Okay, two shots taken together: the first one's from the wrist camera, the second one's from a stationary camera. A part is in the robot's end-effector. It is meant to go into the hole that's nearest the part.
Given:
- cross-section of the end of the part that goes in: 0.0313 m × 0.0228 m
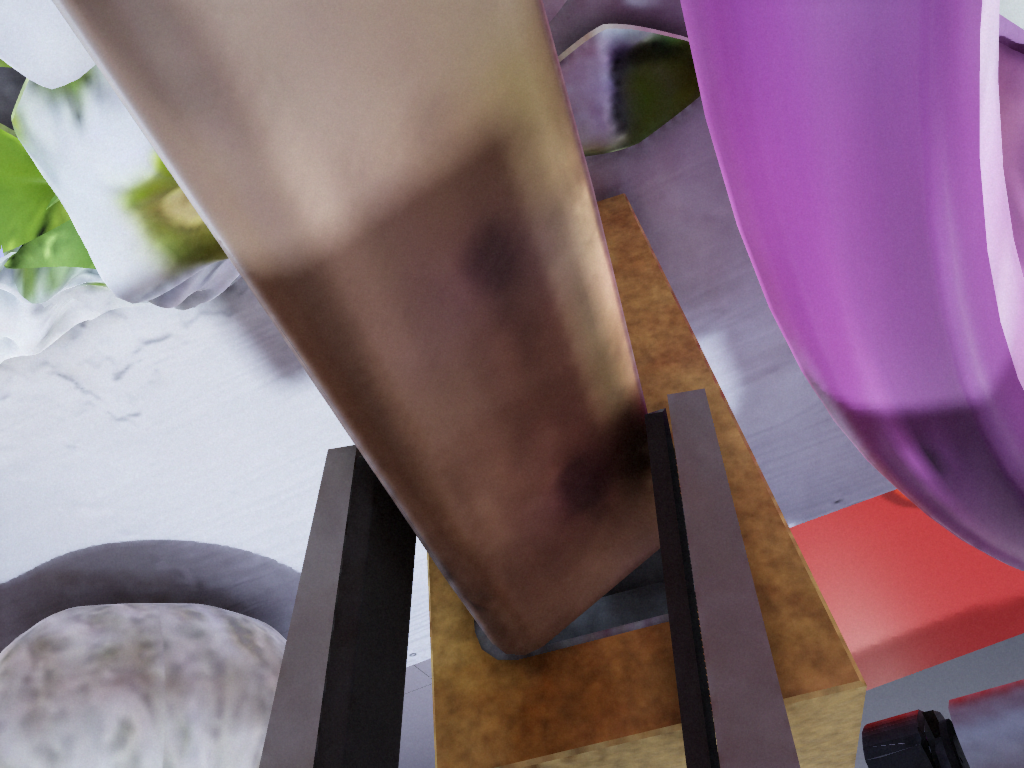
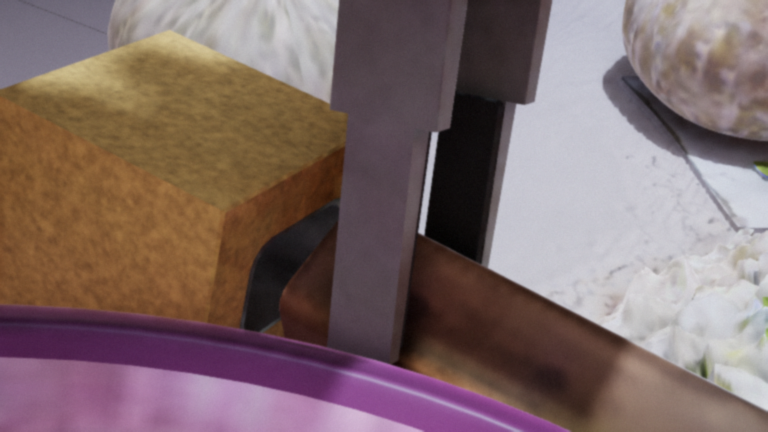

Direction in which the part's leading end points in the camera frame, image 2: [-0.84, -0.42, 0.34]
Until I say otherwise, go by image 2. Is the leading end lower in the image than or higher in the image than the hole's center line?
Higher
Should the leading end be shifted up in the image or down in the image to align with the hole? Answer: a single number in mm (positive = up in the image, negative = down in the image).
-1.8
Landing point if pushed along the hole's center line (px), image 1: [564, 566]
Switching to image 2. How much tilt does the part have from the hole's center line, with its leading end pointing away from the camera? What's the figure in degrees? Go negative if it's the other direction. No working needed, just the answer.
-1
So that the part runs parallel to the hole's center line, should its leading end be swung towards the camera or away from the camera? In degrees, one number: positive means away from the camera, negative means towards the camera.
+1
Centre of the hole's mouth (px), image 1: [580, 559]
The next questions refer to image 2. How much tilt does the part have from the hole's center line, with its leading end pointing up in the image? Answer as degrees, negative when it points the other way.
0
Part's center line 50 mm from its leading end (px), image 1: [432, 282]
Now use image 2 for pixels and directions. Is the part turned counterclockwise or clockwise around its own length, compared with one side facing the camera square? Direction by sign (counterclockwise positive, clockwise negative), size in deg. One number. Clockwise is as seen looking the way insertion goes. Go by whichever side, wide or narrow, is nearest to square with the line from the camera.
-27
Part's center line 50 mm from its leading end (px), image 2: [527, 382]
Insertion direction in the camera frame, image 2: [-0.84, -0.41, 0.36]
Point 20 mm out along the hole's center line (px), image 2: [372, 310]
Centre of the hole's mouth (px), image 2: [293, 269]
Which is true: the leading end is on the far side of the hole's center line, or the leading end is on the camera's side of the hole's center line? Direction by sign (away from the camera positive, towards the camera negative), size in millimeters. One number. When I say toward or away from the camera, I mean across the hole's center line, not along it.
+1.8
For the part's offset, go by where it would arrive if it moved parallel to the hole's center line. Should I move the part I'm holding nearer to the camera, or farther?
I should move it nearer.
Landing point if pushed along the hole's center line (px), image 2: [300, 263]
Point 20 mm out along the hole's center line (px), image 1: [548, 482]
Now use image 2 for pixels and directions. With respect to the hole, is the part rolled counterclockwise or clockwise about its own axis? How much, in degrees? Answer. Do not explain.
Counterclockwise, 27 degrees
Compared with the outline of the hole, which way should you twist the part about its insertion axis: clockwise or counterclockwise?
Twist it clockwise.
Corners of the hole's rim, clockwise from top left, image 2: [257, 250], [343, 197], [324, 285], [240, 345]
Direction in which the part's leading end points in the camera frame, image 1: [0.29, 0.69, 0.67]
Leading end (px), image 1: [557, 548]
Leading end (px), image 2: [319, 273]
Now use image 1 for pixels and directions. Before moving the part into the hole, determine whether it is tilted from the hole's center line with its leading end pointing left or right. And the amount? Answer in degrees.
0 degrees
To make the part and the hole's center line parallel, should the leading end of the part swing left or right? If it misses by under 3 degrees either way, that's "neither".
neither
